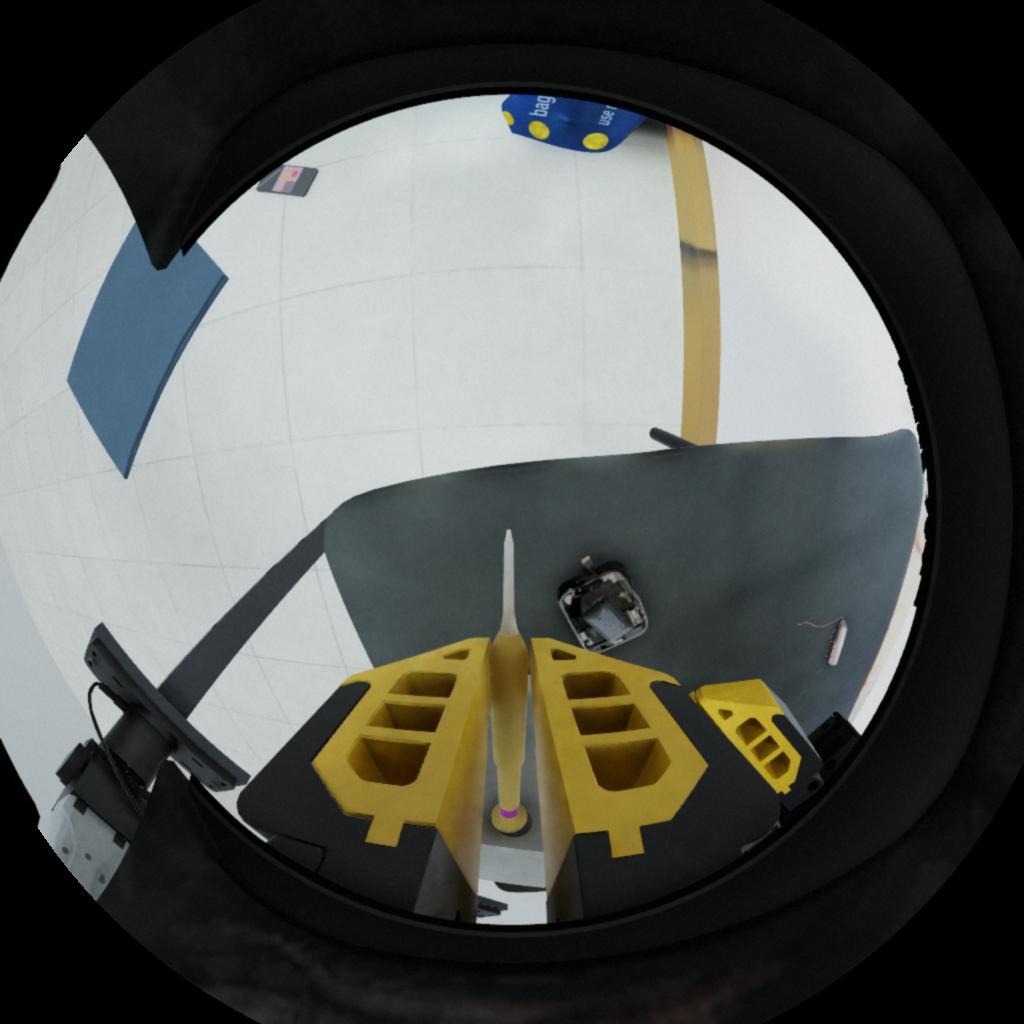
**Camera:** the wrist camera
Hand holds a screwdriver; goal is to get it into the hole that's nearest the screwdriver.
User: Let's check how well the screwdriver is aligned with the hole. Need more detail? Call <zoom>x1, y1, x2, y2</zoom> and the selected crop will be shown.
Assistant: <zoom>460, 760, 570, 870</zoom>
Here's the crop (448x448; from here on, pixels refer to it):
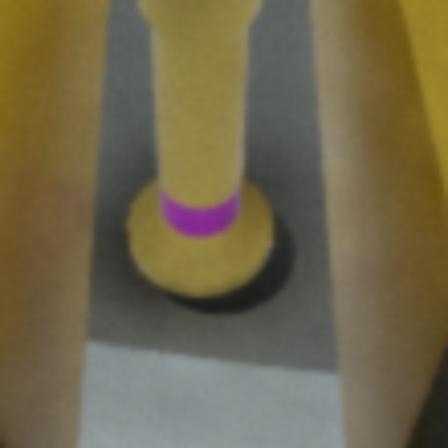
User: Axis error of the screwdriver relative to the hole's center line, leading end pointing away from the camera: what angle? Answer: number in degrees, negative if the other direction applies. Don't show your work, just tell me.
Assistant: 1
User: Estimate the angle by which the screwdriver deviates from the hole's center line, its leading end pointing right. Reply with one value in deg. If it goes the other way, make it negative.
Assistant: -1
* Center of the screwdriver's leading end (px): (200, 240)
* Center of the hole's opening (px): (220, 252)
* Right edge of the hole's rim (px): (295, 250)
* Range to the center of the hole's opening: 17.6 cm
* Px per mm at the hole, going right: 10.1
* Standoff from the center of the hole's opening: 2.9 mm
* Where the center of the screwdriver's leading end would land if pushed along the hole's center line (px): (201, 251)
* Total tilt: 1°
